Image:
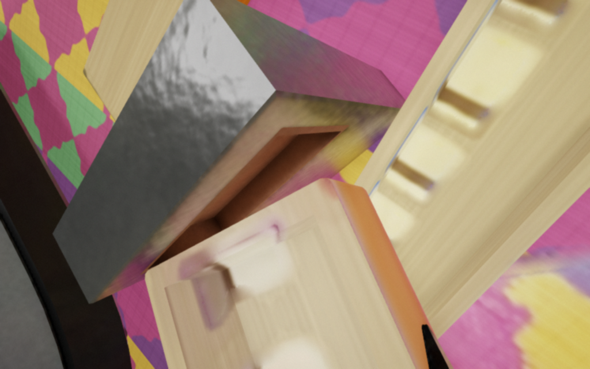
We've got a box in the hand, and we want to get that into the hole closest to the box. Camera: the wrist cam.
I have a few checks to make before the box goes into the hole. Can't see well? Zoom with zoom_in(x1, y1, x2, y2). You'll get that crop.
zoom_in(110, 39, 440, 369)
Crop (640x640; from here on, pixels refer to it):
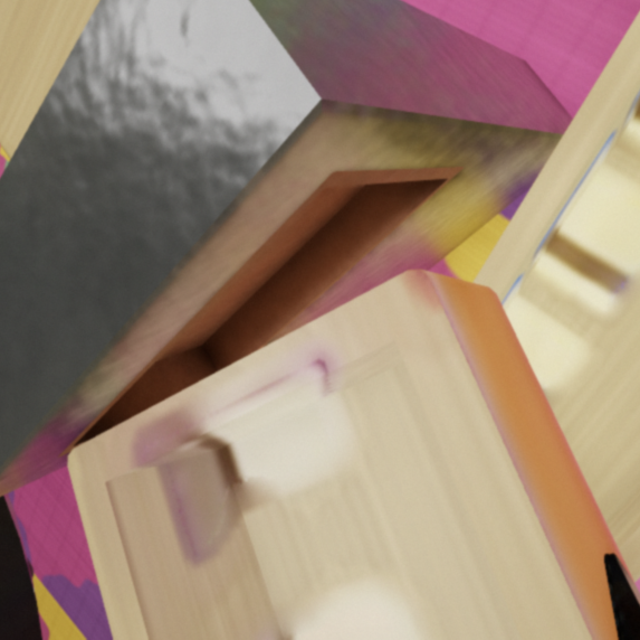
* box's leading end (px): (284, 364)
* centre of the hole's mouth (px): (258, 314)
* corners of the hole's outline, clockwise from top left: (325, 187), (448, 178), (223, 380), (72, 447)
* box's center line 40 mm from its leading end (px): (366, 584)
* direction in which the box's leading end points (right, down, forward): [-0.37, -0.89, 0.25]
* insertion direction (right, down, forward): [-0.57, -0.81, 0.17]
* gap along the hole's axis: 11.5 mm
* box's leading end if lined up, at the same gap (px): (290, 363)
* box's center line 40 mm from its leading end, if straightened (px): (410, 555)
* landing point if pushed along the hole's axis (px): (251, 314)
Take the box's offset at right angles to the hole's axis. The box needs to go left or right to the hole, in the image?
Right
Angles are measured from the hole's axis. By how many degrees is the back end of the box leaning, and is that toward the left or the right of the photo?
13°, toward the left.
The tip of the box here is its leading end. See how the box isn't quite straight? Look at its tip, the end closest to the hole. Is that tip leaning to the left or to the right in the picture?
Right
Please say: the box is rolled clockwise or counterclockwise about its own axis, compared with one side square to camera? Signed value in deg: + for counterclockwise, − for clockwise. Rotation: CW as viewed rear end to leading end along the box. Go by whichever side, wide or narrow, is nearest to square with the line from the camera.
31
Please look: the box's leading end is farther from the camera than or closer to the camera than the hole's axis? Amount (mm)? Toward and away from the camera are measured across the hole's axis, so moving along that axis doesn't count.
closer, 3.4 mm
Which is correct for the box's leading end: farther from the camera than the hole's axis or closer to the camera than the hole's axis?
closer
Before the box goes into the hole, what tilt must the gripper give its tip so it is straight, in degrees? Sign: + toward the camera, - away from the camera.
+3°
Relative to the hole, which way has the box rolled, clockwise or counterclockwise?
clockwise
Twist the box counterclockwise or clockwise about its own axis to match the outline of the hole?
counterclockwise
